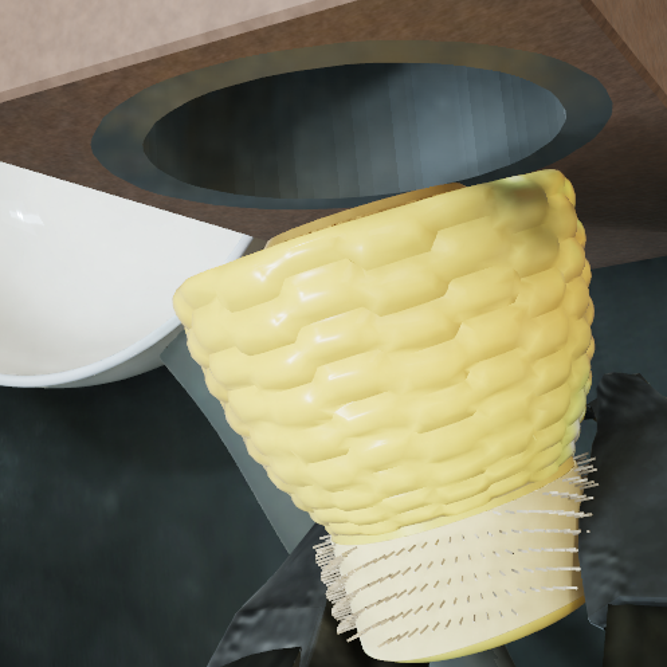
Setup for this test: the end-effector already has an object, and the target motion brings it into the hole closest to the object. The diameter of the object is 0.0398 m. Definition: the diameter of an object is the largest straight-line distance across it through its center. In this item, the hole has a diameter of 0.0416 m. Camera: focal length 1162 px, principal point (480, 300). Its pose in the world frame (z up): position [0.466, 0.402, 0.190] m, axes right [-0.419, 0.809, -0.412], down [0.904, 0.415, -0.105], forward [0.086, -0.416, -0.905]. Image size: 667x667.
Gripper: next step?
Swing the object's tail end 12 deg to the left and 10 deg toward the viewer, pivoting on its leading end. Shift the object 2.5 mm away from the viewer. Then slide it straight in.

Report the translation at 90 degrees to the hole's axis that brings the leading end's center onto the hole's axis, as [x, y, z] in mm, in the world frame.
[0.6, -0.9, -2.3]

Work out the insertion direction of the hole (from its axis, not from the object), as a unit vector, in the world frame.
[-0.82, -0.57, 0.00]

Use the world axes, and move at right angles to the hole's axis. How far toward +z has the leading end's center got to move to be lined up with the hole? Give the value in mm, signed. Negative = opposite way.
-2.3

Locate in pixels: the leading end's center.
(364, 212)

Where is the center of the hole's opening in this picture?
(359, 142)

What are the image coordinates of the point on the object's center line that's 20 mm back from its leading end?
(426, 410)

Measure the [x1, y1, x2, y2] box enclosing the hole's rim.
[143, 62, 565, 198]

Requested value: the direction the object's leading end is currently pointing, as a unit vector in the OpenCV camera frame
[-0.30, -0.95, -0.03]

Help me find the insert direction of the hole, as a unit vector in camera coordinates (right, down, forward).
[-0.11, -0.98, 0.16]

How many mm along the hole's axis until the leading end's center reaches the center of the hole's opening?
7.9 mm

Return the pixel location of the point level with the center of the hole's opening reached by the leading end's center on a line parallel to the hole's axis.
(356, 134)

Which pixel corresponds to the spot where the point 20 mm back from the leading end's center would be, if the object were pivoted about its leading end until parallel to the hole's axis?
(385, 419)
